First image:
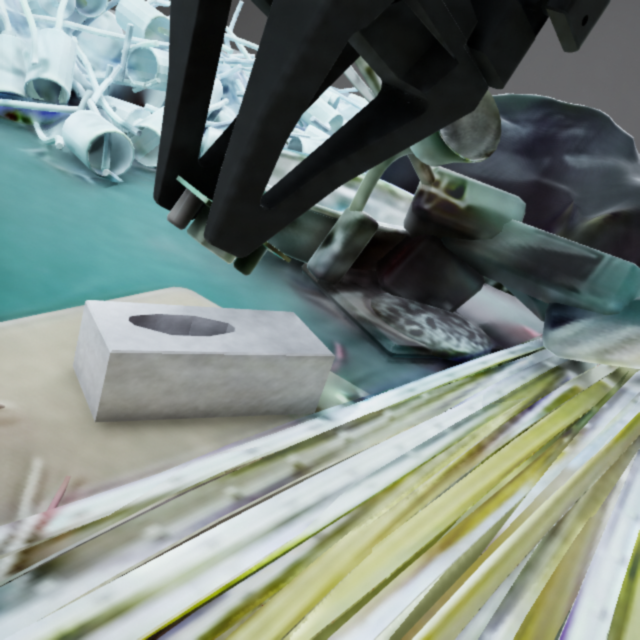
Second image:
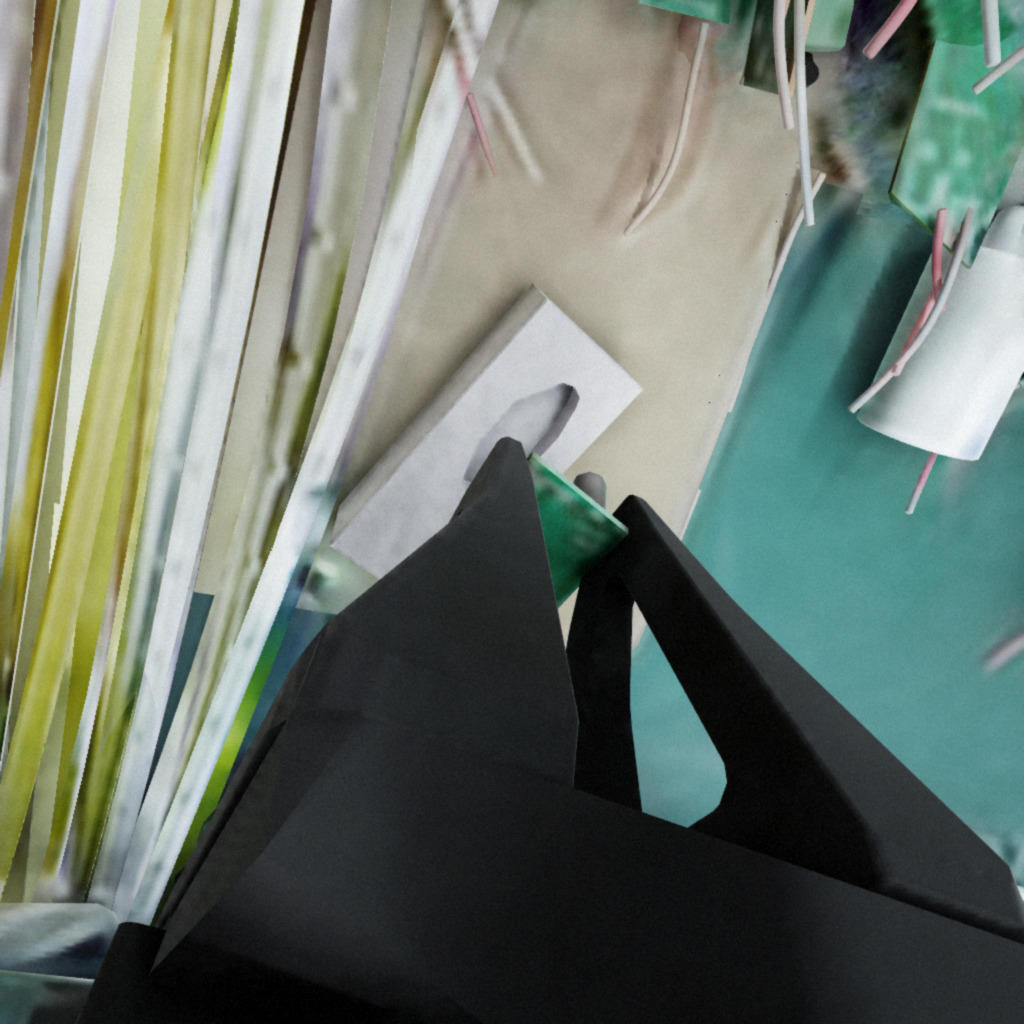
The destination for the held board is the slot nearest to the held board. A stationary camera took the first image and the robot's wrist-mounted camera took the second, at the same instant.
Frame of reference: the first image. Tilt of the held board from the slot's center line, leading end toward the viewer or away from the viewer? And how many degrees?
toward, 20°

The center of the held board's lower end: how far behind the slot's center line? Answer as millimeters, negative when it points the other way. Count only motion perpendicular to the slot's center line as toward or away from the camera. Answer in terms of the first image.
+5.6

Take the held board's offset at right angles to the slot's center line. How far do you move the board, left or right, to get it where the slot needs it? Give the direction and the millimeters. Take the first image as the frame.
1.1 mm left

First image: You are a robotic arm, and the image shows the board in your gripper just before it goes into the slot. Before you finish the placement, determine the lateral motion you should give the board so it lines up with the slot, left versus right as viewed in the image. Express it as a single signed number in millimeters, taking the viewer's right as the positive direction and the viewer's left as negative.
-1.1 mm

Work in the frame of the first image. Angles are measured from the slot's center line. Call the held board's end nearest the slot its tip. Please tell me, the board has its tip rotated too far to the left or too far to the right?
Too far to the left.

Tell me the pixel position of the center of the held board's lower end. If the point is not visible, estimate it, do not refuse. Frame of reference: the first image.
(208, 250)

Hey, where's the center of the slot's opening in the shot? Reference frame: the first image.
(184, 325)

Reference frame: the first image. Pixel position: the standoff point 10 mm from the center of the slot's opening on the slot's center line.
(192, 293)

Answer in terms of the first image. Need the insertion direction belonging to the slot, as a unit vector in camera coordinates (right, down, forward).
[-0.30, 0.88, 0.38]

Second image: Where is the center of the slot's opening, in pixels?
(517, 440)

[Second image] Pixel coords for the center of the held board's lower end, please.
(536, 506)

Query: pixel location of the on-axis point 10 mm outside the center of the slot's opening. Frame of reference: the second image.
(523, 457)

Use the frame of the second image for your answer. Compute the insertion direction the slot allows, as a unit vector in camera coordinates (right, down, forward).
[-0.11, -0.41, 0.91]

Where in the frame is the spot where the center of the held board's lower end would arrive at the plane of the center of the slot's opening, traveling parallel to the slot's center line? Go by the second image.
(522, 465)

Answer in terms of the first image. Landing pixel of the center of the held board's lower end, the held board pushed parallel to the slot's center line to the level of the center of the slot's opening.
(190, 317)
